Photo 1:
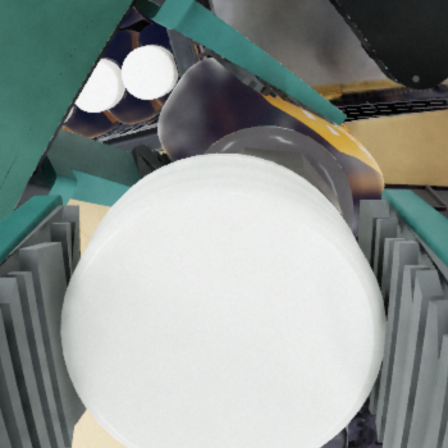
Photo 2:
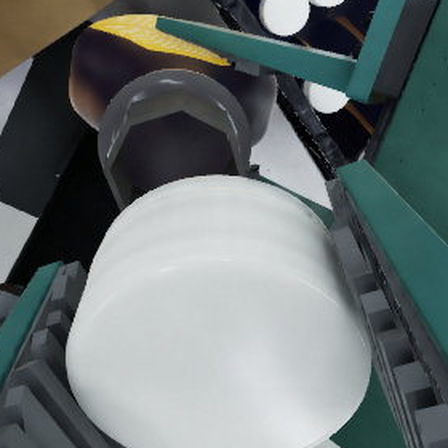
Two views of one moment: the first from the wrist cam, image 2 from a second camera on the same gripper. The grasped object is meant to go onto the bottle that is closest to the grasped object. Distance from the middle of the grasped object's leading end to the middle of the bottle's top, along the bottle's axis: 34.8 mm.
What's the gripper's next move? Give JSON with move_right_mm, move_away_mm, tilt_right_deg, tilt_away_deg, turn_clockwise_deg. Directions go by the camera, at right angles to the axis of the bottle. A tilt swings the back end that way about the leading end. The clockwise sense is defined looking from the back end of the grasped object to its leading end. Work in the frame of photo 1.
{"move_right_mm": 5.1, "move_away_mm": 4.0, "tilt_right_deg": -6, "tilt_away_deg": 2, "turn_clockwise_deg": 0}
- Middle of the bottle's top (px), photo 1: x=265, y=238
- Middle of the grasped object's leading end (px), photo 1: x=223, y=286
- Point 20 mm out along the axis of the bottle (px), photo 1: x=259, y=278
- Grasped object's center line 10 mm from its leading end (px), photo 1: x=223, y=318
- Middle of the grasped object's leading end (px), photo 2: x=217, y=280
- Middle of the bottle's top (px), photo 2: x=175, y=175
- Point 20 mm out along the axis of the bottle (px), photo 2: x=177, y=219
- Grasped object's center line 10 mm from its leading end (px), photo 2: x=217, y=329
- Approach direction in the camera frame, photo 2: [-0.08, -0.43, 0.90]
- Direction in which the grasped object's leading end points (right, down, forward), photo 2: [0.02, -0.48, 0.88]
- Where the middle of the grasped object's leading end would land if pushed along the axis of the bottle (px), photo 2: x=201, y=186
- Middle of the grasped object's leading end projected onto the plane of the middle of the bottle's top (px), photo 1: x=242, y=214
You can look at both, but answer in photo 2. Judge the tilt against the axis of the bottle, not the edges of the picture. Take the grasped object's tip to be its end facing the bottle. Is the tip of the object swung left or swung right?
It's swung right.
